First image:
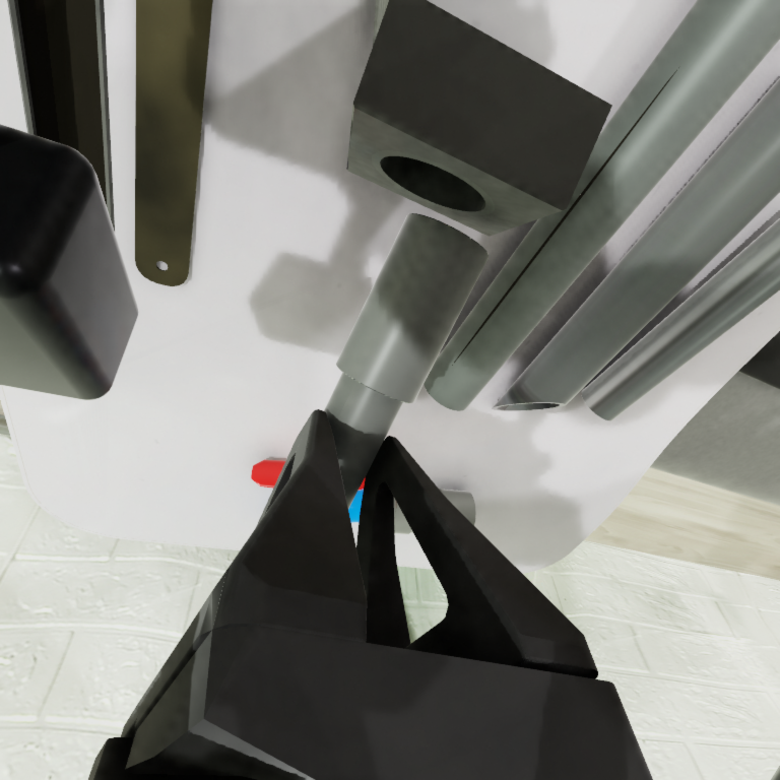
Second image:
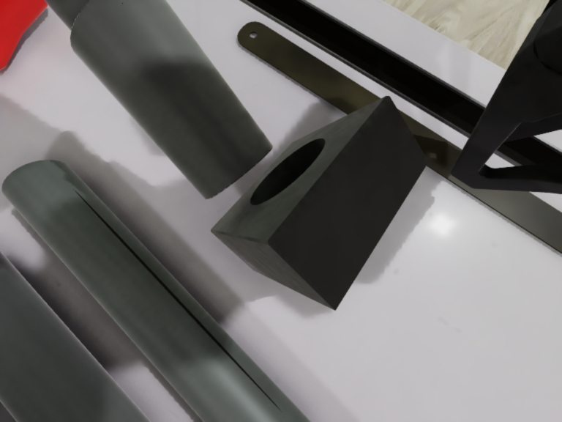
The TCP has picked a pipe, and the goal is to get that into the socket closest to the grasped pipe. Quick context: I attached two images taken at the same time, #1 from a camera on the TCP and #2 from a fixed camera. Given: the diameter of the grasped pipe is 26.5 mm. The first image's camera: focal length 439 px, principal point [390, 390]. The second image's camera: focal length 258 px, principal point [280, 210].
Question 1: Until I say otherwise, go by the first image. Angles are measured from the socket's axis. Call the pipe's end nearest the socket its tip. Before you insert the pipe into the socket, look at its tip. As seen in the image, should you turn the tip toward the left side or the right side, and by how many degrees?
The left side, 5 degrees
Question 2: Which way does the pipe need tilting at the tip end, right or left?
Left
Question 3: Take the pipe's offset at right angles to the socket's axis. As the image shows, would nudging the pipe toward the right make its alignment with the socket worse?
Yes
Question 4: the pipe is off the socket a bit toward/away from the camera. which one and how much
away, 6 mm
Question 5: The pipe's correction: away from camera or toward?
Toward the camera.
